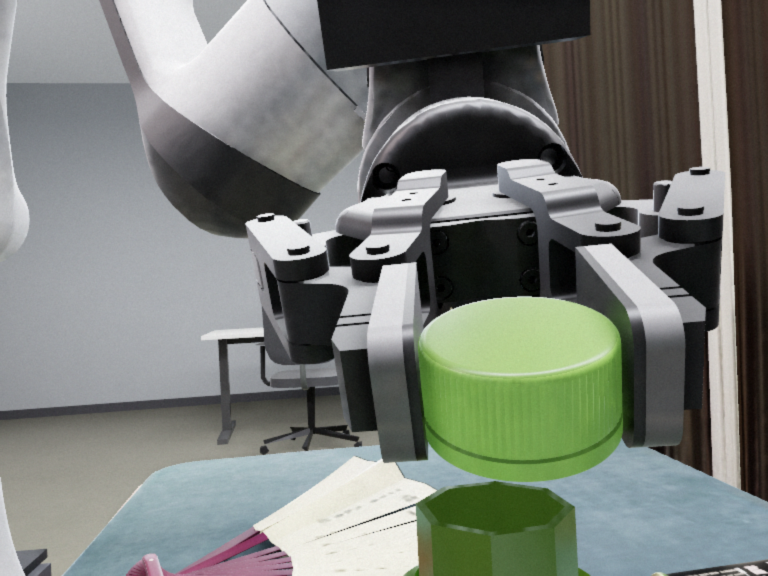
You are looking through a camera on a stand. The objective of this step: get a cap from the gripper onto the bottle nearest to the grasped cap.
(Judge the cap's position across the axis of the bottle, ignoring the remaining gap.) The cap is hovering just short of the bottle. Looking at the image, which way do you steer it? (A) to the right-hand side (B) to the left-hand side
B
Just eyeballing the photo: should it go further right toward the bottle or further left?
It should go further left.
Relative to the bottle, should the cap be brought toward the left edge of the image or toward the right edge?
It should be brought toward the left edge.
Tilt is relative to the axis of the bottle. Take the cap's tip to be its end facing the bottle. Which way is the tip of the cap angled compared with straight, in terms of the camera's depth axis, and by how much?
Away from the camera, 20°
